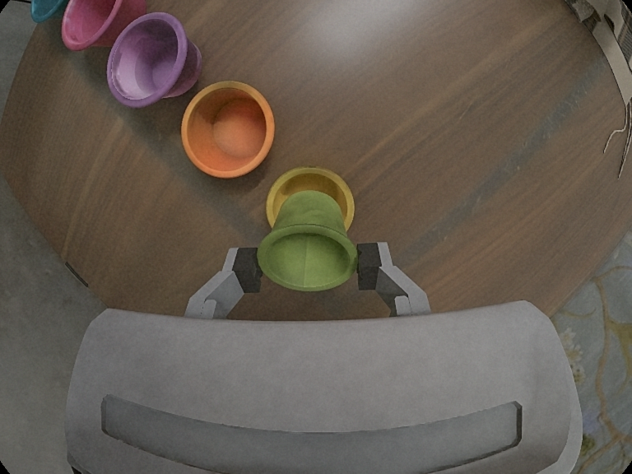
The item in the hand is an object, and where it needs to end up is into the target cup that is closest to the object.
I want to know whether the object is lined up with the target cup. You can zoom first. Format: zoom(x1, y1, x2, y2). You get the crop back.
zoom(240, 160, 380, 300)
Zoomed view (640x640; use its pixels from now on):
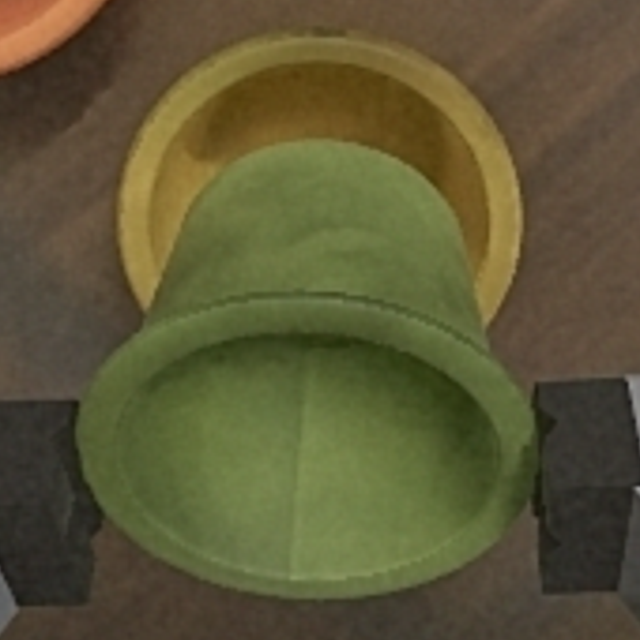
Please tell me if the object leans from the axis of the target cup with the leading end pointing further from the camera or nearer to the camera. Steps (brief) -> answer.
If it were straight, the object would be seen about 20° from end-on
It's seen about 40° from end-on
Its back end leans 40 - 20 = 20° further from the camera, so its leading end points nearer to the camera
Answer: nearer
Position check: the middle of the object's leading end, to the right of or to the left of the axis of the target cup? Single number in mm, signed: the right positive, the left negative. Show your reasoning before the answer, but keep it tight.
Leading end at [321, 251], target cup at [317, 232]
Gap along the axis ≈ 8.5 mm
Pushed straight in, it lands at [322, 230]
Its miss has a component of 4.8 px to the right
Scale that way ≈ 7.37 px/mm
Offset = 4.8 / 7.37 = 0.7 mm
Answer: 0.7
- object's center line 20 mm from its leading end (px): [314, 360]
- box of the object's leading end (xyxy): [180, 135, 463, 352]
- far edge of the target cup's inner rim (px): [306, 386]
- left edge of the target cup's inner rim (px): [146, 220]
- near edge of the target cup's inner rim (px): [330, 63]
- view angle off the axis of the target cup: 19°
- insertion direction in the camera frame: [0.00, -0.42, 0.91]
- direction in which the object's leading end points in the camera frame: [0.02, -0.70, 0.72]
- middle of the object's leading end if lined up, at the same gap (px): [316, 254]
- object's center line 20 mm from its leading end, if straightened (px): [317, 311]
